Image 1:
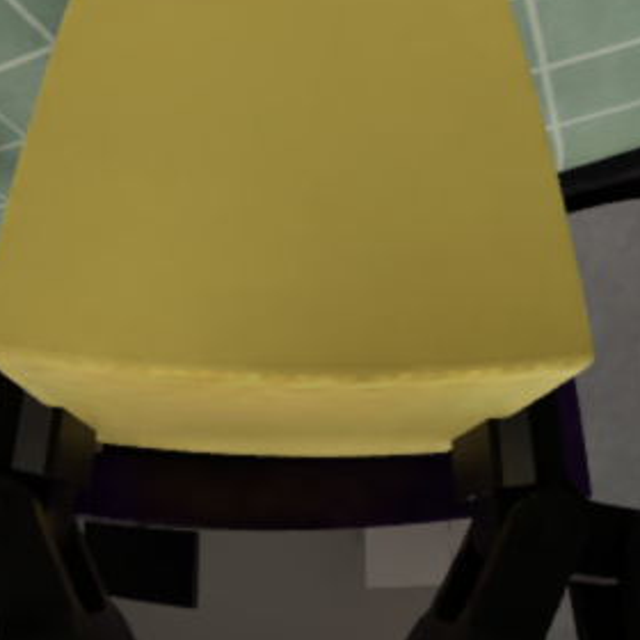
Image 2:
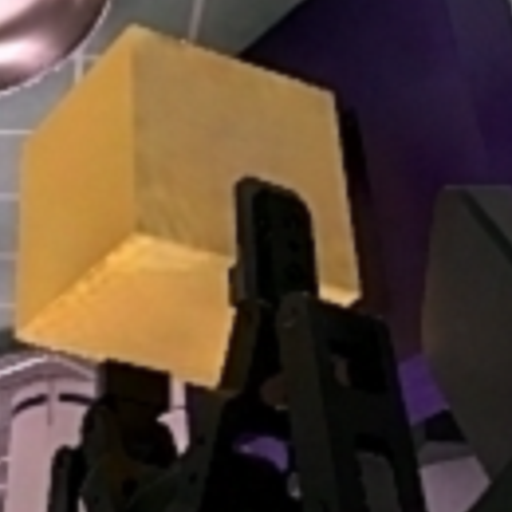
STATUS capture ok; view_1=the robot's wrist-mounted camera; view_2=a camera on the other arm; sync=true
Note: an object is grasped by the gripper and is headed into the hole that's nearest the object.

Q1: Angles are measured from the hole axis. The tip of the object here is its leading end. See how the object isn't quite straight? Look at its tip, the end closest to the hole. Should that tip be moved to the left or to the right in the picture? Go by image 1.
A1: Left
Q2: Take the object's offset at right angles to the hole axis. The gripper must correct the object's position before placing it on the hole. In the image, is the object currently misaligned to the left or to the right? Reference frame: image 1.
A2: To the right
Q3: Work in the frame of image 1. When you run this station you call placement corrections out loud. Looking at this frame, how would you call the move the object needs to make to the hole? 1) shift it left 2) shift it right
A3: 1
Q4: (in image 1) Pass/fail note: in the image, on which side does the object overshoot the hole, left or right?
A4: Right
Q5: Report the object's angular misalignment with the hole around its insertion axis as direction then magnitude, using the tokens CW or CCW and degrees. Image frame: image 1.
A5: CW 1.6
